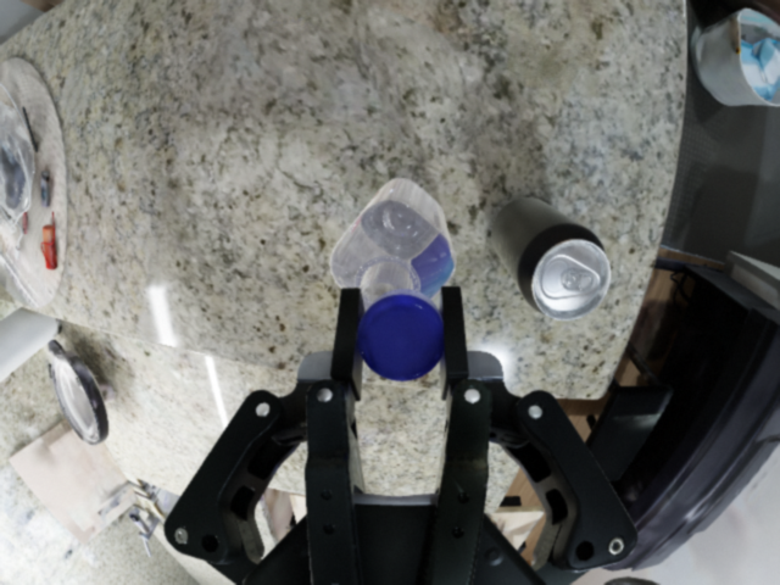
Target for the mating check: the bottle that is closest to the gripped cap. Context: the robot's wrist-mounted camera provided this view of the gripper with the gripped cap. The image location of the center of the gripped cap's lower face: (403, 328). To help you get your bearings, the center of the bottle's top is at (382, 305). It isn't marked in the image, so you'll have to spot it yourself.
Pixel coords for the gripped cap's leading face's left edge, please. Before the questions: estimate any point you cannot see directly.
(364, 321)

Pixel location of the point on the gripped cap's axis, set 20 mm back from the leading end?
(401, 339)

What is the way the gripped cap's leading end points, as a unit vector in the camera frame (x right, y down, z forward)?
[0.07, -0.09, 0.99]

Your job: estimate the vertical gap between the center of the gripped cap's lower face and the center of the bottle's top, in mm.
18 mm

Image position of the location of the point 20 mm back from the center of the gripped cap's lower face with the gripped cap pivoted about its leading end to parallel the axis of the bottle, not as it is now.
(400, 357)

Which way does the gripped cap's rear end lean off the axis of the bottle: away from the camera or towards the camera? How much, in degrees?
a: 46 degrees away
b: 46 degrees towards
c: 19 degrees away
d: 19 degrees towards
d

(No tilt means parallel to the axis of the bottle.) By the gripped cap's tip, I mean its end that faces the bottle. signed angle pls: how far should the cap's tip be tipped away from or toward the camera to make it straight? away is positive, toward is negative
-19°

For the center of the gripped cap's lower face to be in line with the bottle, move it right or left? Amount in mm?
left, 10 mm

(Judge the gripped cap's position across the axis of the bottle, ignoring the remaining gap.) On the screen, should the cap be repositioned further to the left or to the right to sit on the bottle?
It should be repositioned further to the left.

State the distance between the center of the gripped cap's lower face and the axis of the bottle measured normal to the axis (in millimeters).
10 mm
